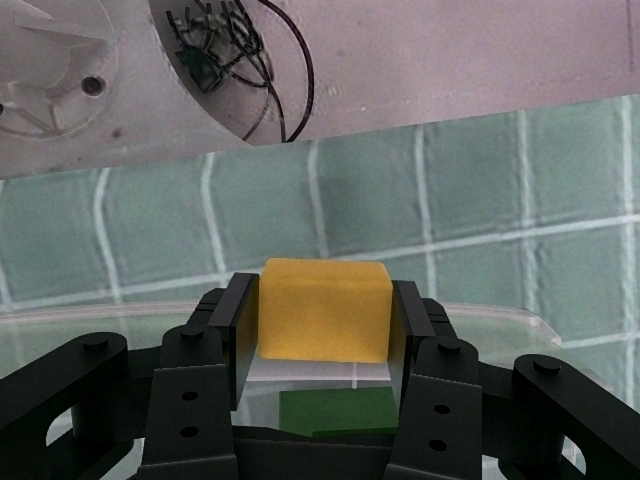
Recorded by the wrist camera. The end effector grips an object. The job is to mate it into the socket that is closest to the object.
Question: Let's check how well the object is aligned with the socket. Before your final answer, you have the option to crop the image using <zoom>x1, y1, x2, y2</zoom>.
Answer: <zoom>120, 90, 510, 480</zoom>
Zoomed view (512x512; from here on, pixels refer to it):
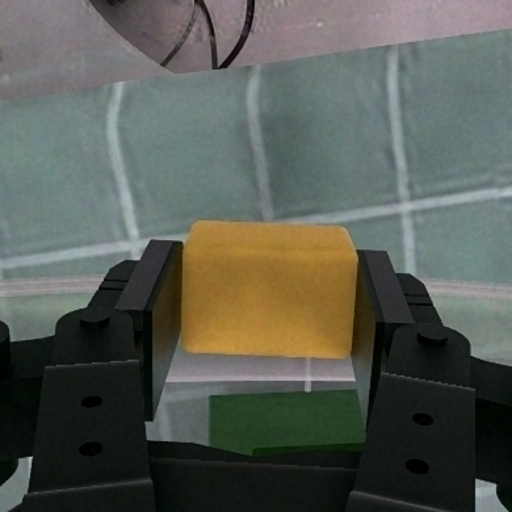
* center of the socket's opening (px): (333, 470)
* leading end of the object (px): (265, 337)
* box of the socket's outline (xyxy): [250, 440, 425, 505]
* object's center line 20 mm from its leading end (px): (269, 251)
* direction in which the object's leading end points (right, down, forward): [-0.04, 0.98, 0.20]
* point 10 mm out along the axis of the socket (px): (333, 431)
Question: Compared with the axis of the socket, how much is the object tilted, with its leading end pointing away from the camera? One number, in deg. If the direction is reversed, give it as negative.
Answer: 1
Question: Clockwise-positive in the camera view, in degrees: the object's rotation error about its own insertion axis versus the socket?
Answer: 4°
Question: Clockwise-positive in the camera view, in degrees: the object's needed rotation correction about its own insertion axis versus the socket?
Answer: -4°
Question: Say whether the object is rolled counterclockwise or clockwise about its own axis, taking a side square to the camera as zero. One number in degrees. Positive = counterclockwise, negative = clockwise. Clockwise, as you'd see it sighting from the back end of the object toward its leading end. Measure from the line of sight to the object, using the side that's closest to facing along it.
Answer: 1
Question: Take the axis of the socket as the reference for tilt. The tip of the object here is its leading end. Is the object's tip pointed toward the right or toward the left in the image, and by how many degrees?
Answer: Toward the left, 3°
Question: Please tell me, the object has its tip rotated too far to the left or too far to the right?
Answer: Too far to the left.
